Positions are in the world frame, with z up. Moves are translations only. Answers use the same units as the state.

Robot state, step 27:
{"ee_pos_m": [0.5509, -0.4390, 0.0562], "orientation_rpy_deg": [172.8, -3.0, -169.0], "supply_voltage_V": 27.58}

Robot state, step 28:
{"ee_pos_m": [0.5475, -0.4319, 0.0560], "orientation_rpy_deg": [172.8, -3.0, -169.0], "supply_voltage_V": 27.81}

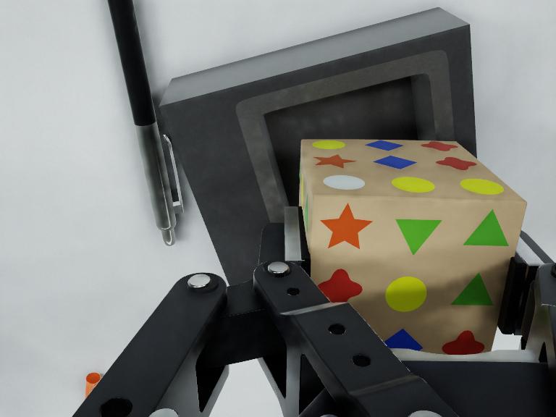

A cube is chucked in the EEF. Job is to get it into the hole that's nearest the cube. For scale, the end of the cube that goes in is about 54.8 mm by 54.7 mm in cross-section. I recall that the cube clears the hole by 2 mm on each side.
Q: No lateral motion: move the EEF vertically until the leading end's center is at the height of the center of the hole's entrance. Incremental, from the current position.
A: [0.0000, 0.0000, -0.0068]
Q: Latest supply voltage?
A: 27.81 V
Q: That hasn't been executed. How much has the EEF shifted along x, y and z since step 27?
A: [-0.0034, 0.0071, -0.0002]
